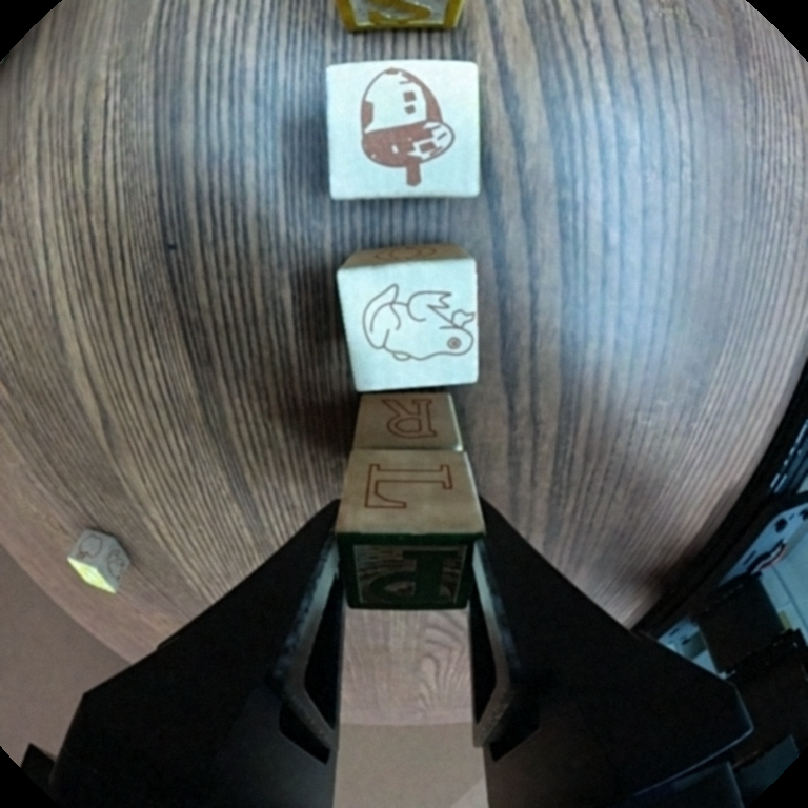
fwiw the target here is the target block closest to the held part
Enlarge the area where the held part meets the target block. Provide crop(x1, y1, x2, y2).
crop(250, 370, 540, 660)
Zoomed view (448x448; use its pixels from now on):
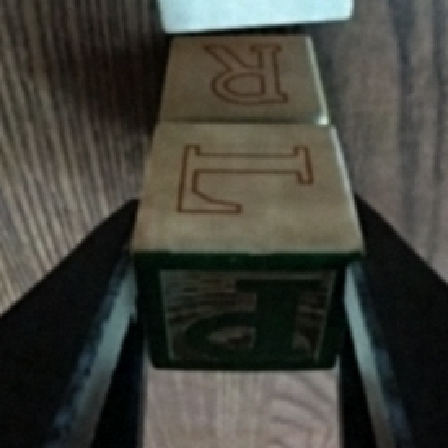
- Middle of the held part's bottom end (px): (244, 188)
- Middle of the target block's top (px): (243, 183)
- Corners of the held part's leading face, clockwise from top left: (155, 118), (335, 120), (318, 245), (166, 244)
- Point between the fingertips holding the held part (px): (243, 239)
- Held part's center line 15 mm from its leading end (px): (244, 249)
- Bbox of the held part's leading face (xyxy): [155, 118, 335, 245]
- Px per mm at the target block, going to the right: 5.4
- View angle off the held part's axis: 40.5°
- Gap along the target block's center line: 3.2 mm
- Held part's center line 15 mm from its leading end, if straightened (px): (245, 254)
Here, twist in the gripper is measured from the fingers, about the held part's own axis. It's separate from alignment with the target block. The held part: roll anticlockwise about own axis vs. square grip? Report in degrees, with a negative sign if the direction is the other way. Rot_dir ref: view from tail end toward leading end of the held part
-1.7
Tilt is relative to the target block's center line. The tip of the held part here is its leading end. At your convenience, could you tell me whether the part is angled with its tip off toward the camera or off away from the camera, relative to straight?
Away
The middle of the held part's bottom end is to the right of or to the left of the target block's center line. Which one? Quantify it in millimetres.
0.2 mm right
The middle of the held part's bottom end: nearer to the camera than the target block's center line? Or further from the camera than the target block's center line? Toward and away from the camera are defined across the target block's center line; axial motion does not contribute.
Nearer
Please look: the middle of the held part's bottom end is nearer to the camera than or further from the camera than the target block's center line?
Nearer
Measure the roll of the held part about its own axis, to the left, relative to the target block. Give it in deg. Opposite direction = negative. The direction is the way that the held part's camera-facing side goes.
-1.1
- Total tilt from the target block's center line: 5.3°
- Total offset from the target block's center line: 1.8 mm
